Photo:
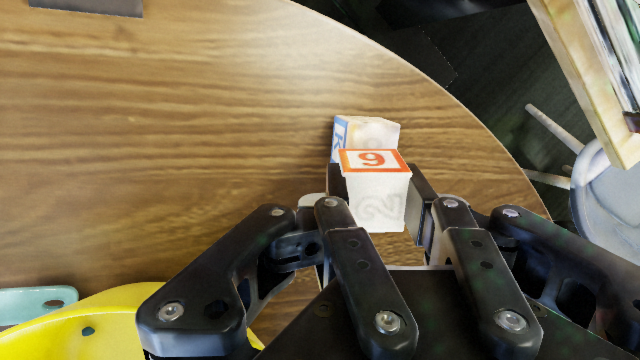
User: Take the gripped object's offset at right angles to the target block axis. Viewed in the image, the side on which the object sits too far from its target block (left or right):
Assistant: Left

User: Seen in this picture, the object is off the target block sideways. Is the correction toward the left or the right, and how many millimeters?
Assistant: Toward the right, 6 mm

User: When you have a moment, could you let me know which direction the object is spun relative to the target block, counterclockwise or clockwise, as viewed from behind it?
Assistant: Counterclockwise

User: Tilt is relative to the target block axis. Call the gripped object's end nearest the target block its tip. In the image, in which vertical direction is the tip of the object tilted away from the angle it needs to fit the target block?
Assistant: Up

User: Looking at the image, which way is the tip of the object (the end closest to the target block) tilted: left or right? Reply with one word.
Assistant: right

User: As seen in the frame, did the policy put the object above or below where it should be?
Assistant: Below

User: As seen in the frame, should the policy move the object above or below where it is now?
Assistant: Above

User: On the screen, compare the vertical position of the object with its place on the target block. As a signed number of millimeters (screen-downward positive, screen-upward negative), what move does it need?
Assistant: -11 mm
